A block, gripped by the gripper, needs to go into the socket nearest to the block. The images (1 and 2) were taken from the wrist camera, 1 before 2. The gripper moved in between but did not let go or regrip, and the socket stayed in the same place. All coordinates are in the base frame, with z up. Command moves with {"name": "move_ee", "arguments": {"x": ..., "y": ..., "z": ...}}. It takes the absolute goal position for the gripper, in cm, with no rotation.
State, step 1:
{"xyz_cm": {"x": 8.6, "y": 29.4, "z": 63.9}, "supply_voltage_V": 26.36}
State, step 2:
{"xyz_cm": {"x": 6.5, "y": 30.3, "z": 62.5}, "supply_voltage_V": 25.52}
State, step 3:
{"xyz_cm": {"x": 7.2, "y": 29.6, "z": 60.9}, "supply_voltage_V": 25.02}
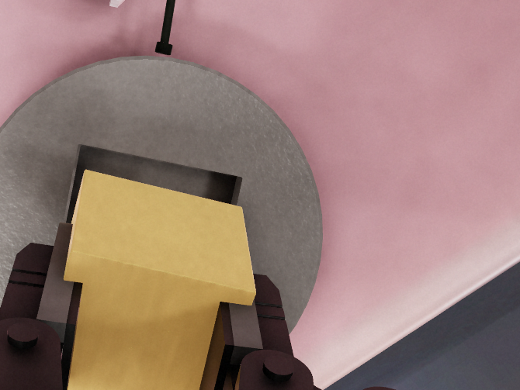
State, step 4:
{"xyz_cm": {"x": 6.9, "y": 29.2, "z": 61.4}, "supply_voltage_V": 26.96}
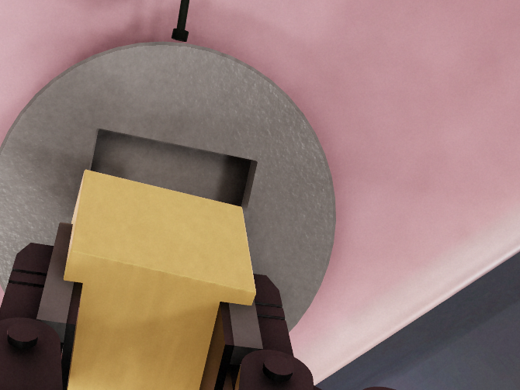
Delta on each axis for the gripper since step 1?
{"x": -1.7, "y": -0.2, "z": -2.5}
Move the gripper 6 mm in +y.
{"name": "move_ee", "arguments": {"x": 6.9, "y": 29.8, "z": 61.4}}
